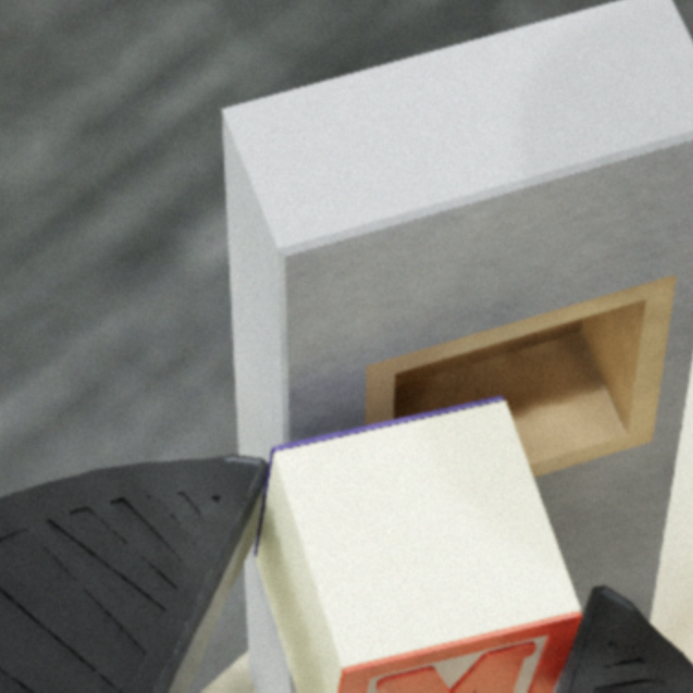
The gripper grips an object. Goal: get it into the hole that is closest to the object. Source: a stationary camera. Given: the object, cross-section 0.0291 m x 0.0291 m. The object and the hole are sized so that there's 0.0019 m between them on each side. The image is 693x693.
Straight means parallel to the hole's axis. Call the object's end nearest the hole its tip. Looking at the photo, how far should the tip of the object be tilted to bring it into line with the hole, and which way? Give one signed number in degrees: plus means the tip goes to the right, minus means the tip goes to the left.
-3.2°

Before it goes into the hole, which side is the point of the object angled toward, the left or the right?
It's angled toward the right.

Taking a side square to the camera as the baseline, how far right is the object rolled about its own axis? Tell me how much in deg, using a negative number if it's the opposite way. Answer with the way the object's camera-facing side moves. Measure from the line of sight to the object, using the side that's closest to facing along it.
14.0

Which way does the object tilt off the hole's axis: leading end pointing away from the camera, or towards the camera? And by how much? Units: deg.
3.1 degrees towards

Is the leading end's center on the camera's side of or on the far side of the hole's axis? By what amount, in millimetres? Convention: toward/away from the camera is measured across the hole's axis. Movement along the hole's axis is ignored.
10.0 mm to the camera's side

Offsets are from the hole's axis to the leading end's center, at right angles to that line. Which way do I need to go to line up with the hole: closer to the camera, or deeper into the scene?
Deeper into the scene.

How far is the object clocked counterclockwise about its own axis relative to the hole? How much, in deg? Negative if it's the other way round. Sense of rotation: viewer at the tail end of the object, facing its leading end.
-4.4

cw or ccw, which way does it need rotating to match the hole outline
ccw

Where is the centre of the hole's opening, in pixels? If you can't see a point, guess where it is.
(515, 405)

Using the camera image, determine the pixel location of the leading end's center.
(376, 476)

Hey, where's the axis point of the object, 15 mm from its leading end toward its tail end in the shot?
(412, 583)

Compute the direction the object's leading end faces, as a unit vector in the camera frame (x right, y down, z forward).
[-0.31, -0.83, 0.46]

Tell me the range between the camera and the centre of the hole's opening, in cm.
43.4 cm

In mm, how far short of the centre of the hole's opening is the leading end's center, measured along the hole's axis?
6.8 mm

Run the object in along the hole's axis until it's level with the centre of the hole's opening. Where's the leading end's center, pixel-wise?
(358, 430)

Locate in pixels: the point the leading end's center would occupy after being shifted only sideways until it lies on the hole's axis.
(535, 449)
